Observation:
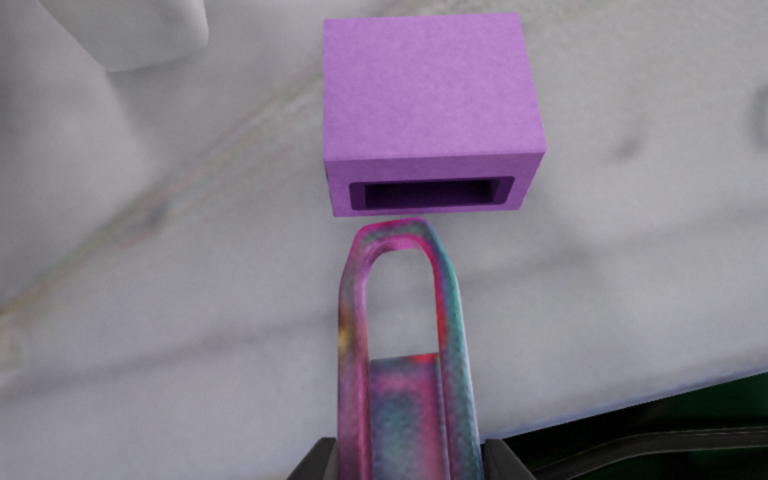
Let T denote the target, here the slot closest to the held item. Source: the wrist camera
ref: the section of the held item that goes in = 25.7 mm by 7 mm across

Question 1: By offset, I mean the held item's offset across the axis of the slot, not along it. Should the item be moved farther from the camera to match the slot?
No
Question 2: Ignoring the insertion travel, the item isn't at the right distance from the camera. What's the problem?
It's too far from the camera.
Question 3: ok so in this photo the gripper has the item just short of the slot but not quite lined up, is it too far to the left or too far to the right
too far to the left
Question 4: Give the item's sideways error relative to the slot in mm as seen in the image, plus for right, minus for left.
-8.5 mm
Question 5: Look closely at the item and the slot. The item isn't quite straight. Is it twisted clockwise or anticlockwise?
anticlockwise
